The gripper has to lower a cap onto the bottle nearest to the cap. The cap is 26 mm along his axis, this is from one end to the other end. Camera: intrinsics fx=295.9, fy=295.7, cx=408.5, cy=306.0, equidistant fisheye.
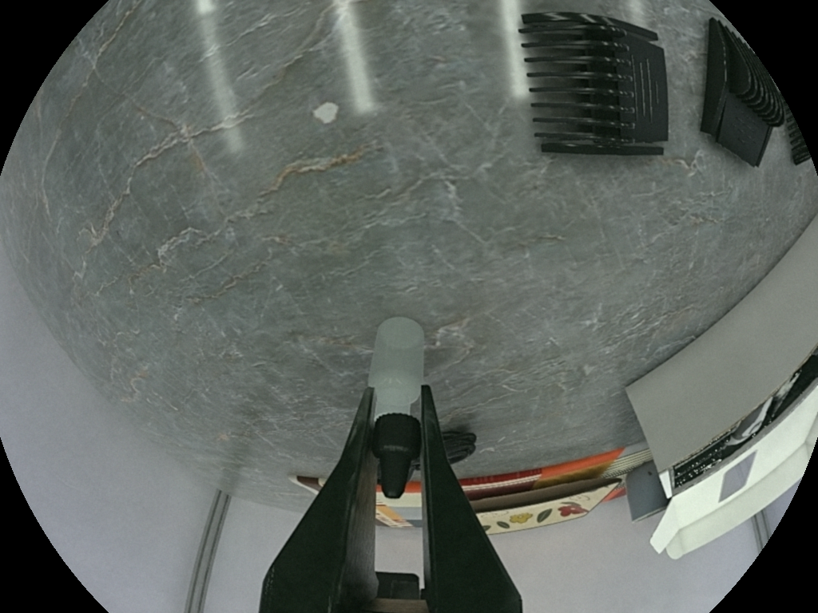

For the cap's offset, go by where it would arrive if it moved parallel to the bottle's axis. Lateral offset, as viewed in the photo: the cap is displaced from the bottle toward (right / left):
Right
